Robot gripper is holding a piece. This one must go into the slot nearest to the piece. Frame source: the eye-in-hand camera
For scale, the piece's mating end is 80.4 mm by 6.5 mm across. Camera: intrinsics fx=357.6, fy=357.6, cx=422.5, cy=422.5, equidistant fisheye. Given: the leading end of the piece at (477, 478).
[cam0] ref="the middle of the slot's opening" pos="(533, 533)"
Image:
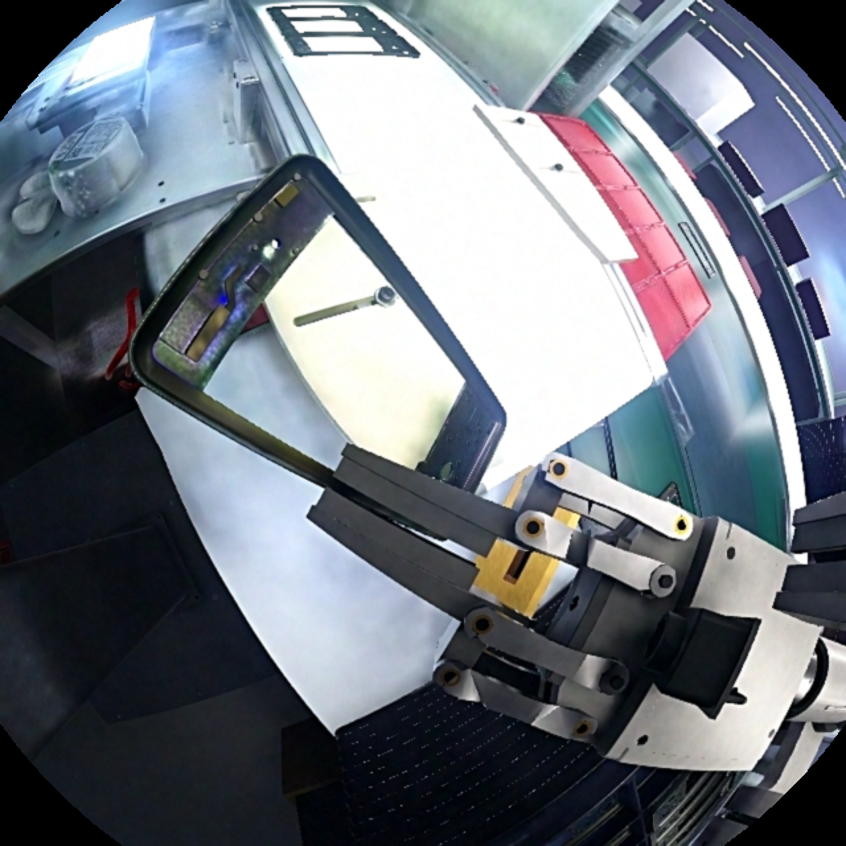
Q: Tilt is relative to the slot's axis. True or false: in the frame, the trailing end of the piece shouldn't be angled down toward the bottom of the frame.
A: True

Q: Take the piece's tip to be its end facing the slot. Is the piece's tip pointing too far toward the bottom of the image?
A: No

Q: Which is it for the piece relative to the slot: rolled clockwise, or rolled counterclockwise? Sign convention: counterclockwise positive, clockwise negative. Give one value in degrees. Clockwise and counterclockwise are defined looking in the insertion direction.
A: -1

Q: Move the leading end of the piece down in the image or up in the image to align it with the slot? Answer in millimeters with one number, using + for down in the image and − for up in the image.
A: -4.9

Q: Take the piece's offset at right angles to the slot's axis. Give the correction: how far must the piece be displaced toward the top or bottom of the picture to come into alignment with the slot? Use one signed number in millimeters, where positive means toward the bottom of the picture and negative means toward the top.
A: -4.9 mm

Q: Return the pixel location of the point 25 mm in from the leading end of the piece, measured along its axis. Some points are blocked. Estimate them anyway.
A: (459, 461)

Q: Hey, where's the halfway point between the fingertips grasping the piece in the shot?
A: (343, 488)

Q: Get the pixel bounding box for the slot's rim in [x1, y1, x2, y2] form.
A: [506, 488, 558, 579]

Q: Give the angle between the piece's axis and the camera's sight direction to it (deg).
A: 30

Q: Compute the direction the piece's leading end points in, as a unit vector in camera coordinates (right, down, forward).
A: [0.49, 0.46, 0.74]

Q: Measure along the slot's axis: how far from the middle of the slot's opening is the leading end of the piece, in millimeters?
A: Hard to tell at this size: about 122 to 156 mm. A closer look would help.

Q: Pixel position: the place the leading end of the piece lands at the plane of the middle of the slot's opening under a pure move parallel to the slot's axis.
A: (535, 538)
